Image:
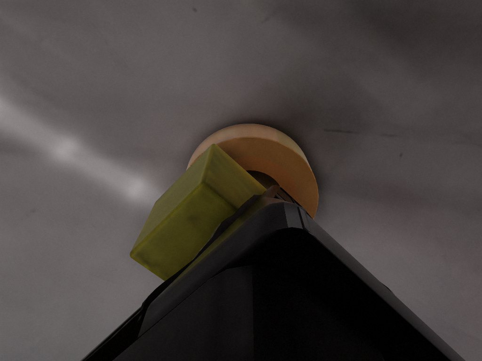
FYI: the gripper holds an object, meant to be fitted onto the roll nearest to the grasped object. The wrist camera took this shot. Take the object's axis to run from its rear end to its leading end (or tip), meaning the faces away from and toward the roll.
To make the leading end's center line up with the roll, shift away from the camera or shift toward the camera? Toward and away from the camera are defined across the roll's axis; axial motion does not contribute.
Toward
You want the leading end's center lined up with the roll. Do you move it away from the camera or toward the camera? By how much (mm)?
Toward, 2.8 mm
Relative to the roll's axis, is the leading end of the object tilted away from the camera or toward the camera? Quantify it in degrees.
Away, 1°
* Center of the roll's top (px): (249,202)
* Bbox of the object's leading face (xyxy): [154, 141, 335, 295]
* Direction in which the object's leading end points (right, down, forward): [0.01, -0.42, 0.91]
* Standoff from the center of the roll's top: 11.5 mm
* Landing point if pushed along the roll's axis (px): (247,209)
